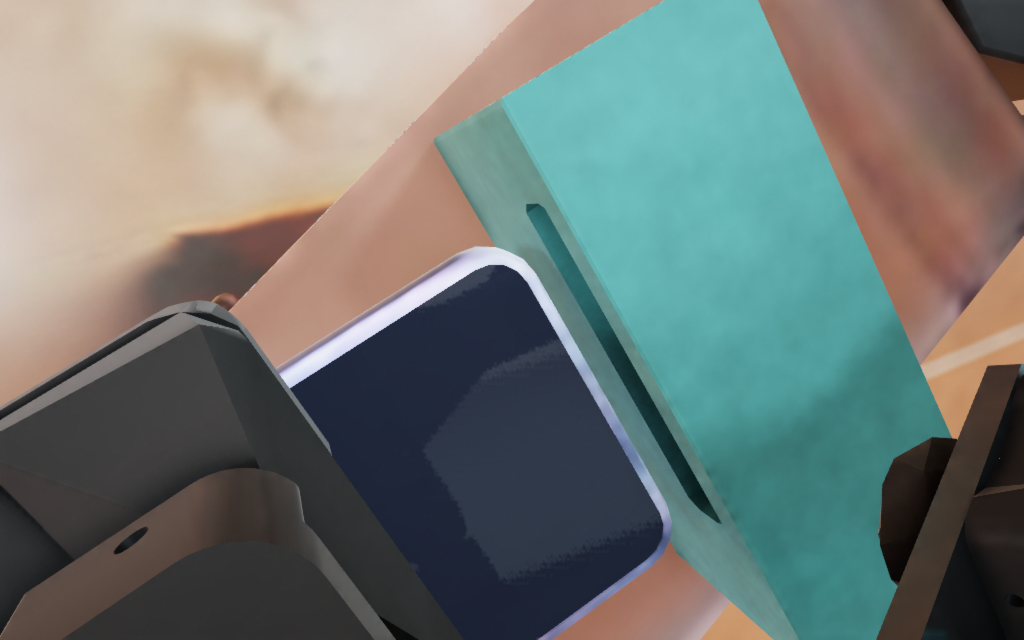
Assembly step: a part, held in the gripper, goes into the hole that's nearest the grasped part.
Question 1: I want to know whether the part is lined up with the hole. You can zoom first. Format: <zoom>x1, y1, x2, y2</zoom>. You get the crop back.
<zoom>310, 50, 860, 600</zoom>
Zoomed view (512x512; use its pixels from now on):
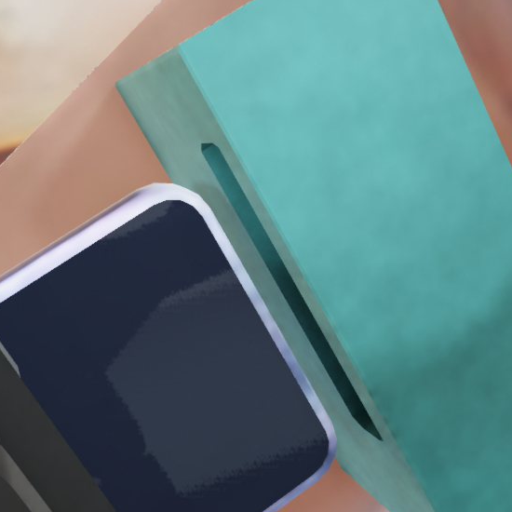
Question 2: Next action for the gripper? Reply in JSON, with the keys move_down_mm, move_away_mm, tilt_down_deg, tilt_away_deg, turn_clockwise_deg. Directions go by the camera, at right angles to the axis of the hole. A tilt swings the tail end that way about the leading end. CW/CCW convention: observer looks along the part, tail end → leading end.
{"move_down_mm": -0.2, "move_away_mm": -0.1, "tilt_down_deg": 0, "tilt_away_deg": -1, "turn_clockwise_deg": -2}
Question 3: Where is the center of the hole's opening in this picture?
(293, 297)
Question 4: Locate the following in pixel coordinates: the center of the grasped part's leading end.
(268, 316)
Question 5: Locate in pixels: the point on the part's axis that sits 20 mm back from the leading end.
(192, 368)
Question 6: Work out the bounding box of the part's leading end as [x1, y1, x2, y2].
[185, 183, 345, 441]
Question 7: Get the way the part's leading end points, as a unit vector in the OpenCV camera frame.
[0.83, -0.54, 0.15]
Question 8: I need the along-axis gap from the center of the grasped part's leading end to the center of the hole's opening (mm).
7
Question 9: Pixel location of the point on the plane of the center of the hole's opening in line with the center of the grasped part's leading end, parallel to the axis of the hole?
(293, 298)
